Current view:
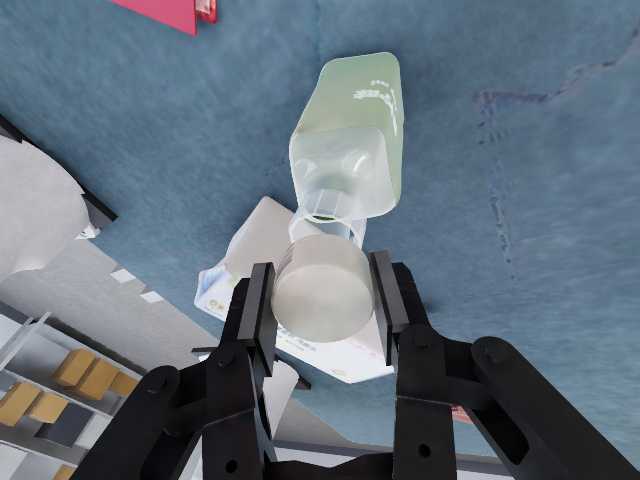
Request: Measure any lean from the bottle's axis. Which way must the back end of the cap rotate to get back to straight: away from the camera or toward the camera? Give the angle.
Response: Away from the camera, 19°
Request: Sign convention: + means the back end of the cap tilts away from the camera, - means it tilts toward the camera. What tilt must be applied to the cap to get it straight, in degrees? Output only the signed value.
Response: +19
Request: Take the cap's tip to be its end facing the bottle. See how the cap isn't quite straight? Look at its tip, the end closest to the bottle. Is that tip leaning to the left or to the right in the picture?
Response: Left
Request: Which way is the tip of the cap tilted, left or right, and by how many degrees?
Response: Left, 9 degrees
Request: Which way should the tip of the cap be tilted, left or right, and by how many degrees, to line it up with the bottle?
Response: Right, 9 degrees
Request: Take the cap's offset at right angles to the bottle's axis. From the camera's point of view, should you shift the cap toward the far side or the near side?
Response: The near side
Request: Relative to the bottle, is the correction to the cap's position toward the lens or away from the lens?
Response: Toward the lens
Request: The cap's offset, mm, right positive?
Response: 4 mm
